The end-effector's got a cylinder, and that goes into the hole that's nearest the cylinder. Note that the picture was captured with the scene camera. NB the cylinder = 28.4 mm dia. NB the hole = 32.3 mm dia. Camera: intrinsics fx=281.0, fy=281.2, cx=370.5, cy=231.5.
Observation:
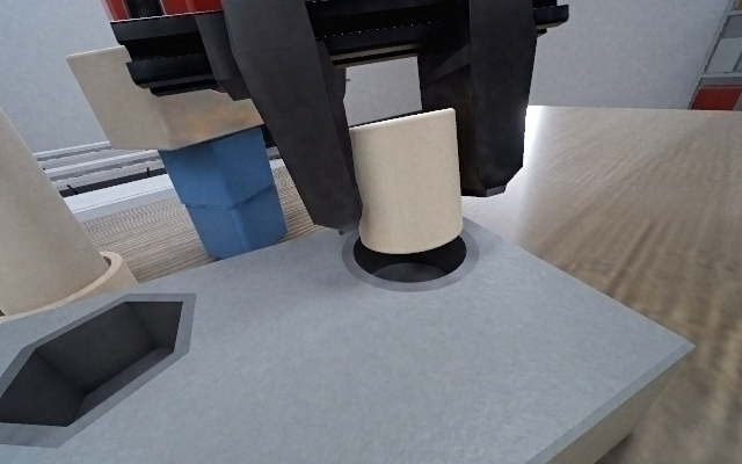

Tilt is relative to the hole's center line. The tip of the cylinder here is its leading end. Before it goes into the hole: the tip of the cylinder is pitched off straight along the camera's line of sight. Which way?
Toward the lens
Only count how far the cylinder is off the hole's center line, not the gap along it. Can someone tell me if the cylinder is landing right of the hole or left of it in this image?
It's landing right of it.
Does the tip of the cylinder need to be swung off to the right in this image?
No.
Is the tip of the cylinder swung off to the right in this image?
Yes.
